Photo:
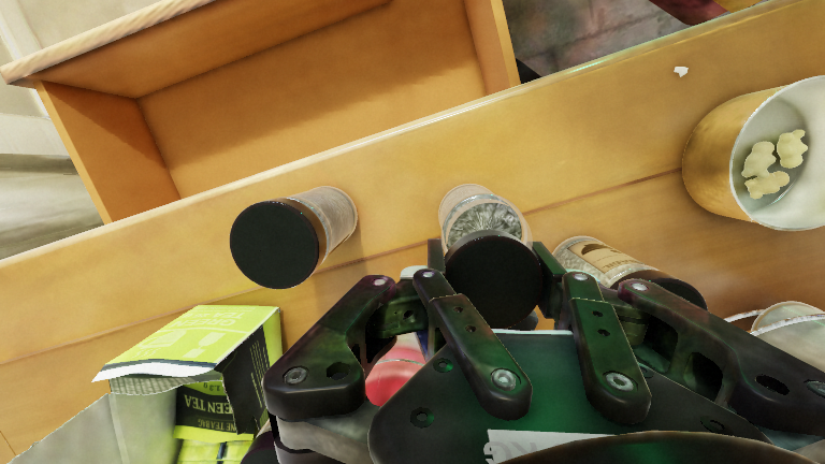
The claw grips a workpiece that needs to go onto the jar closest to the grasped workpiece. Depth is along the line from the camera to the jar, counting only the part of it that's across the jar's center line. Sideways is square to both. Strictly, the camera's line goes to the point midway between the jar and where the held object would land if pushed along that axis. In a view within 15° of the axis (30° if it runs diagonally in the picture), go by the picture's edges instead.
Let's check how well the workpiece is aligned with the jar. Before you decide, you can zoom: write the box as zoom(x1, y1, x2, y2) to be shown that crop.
zoom(380, 160, 590, 370)
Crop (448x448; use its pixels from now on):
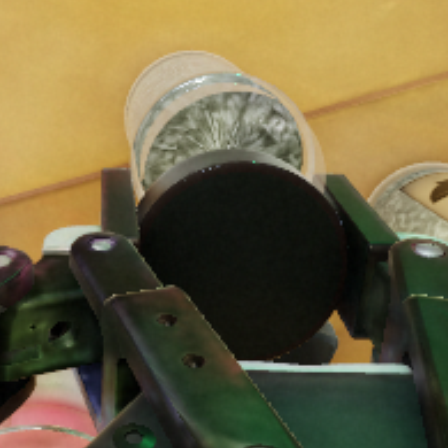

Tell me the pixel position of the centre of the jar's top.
(223, 165)

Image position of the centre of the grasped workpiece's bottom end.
(228, 245)

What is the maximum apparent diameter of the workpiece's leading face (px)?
204

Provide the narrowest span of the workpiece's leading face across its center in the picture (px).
188

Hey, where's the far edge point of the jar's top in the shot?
(265, 240)

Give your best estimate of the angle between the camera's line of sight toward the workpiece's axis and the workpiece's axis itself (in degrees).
23

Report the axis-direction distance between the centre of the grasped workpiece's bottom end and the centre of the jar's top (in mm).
16.3

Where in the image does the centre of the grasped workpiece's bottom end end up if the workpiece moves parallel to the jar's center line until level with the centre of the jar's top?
(217, 222)

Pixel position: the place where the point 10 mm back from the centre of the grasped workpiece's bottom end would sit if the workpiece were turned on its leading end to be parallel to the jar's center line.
(236, 262)

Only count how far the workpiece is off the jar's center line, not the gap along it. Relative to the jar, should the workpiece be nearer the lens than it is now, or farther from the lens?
Nearer

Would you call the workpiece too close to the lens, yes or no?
No

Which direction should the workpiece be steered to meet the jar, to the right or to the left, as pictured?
It should be steered to the right.

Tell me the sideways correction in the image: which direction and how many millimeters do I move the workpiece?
Right, 8.0 mm
